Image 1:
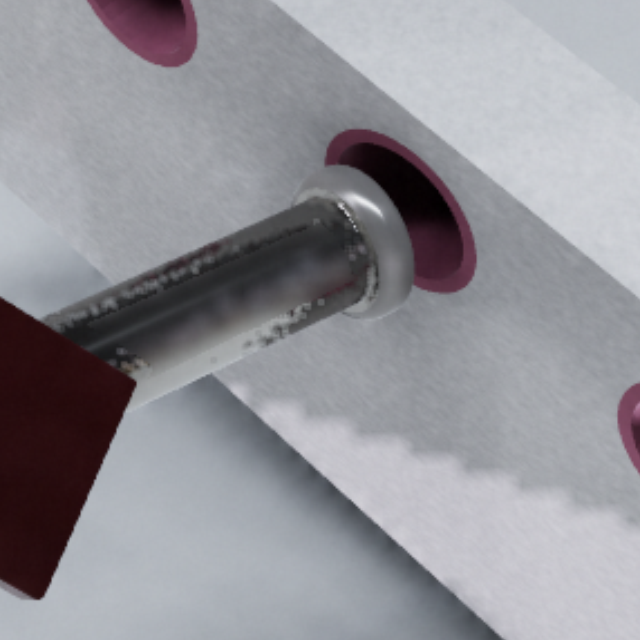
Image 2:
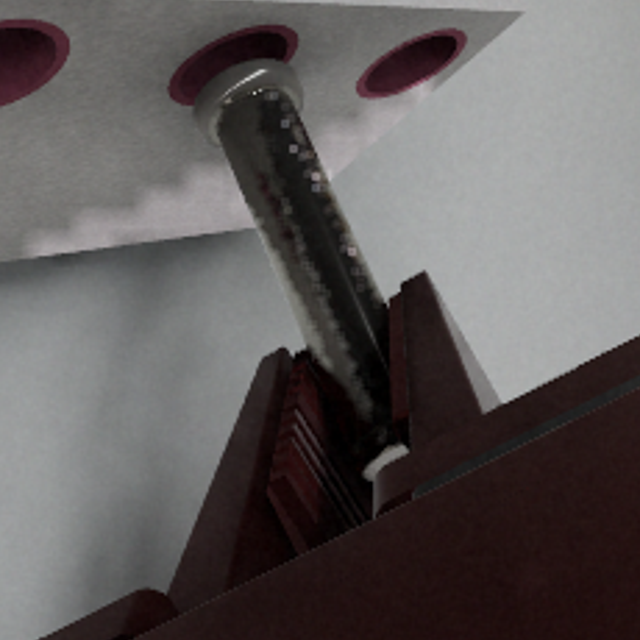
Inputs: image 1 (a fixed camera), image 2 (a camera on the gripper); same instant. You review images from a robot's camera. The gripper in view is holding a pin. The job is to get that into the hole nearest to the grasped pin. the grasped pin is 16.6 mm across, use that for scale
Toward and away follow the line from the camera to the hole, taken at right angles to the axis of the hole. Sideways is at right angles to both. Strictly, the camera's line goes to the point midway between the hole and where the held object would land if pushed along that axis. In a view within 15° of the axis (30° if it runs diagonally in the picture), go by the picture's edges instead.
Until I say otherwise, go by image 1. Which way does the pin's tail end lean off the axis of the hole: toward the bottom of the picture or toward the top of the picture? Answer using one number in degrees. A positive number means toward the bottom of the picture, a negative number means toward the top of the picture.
-12

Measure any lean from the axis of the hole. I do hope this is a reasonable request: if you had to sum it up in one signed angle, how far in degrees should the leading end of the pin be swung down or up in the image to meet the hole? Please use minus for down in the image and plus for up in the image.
+12°
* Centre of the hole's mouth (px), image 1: (398, 211)
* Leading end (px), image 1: (364, 237)
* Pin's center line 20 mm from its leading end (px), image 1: (211, 306)
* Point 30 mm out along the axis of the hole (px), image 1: (197, 377)
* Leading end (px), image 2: (245, 96)
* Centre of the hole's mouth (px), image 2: (233, 66)
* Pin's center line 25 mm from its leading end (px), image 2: (305, 234)
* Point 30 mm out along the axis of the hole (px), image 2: (317, 246)
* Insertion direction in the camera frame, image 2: [-0.40, -0.89, 0.23]
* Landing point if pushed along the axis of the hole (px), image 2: (231, 67)
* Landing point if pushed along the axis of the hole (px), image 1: (396, 210)

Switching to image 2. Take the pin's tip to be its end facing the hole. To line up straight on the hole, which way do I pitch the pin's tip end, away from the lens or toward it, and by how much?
Toward the lens, 13°

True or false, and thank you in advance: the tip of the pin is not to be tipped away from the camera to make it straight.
True
